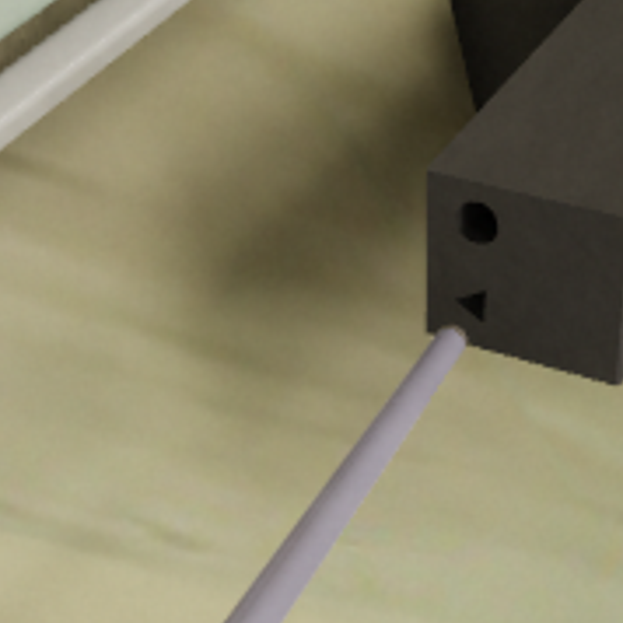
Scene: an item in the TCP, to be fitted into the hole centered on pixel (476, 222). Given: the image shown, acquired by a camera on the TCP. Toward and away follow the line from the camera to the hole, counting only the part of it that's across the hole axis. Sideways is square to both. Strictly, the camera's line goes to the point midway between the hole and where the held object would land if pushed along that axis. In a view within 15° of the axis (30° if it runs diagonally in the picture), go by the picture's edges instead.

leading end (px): (453, 336)
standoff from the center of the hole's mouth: 9 mm
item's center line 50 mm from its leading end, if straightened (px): (249, 572)
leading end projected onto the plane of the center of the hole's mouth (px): (486, 299)
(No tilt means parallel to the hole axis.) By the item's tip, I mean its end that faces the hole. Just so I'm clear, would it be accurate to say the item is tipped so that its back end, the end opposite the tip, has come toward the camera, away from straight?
Yes
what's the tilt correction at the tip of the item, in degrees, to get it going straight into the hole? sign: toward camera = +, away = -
+5.0°
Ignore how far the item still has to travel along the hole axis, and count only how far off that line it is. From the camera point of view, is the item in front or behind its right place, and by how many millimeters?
Behind, 8 mm
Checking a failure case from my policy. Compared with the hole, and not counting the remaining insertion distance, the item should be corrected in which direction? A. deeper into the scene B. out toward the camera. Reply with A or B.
B
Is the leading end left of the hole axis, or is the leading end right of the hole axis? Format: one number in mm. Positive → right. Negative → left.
7
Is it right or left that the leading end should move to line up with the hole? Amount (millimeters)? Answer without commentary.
left, 7 mm
